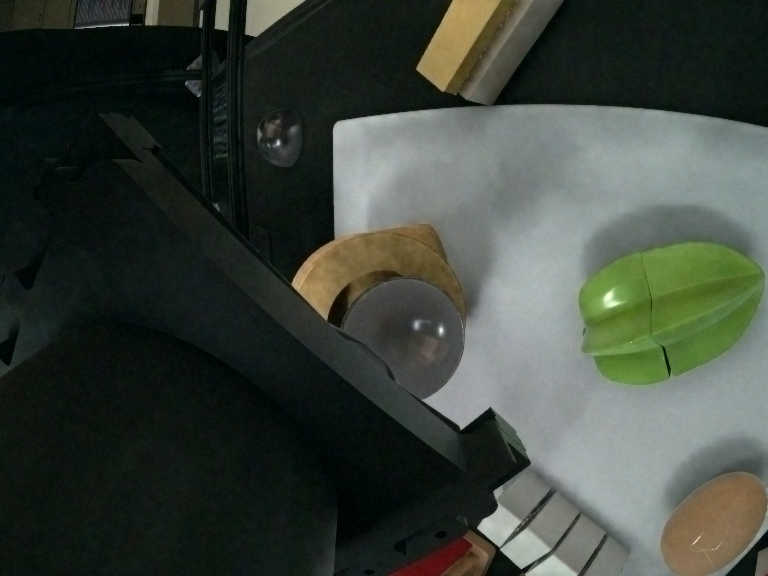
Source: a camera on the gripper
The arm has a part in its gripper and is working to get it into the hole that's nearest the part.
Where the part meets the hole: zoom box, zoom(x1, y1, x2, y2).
zoom(320, 210, 530, 420)
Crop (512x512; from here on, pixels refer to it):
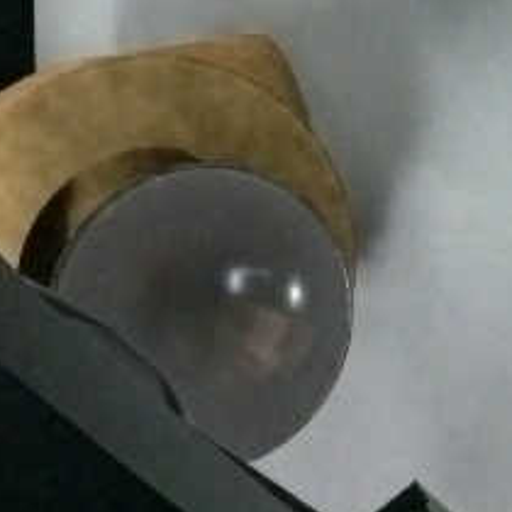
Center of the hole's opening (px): (156, 285)
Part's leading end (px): (168, 295)
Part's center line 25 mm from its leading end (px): (205, 322)
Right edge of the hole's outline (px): (285, 276)
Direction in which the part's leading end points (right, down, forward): [-0.23, -0.06, 0.97]
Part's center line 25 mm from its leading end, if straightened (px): (216, 330)
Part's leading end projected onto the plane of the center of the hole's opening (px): (167, 295)

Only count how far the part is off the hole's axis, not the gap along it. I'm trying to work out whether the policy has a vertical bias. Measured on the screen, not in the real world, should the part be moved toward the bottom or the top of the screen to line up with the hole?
Top

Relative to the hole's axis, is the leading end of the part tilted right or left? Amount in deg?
Right, 4°

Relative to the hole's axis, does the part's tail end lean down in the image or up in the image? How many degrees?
Up, 3°

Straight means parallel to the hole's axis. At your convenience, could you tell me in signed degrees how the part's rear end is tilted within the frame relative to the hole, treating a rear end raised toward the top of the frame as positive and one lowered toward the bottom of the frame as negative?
+3°
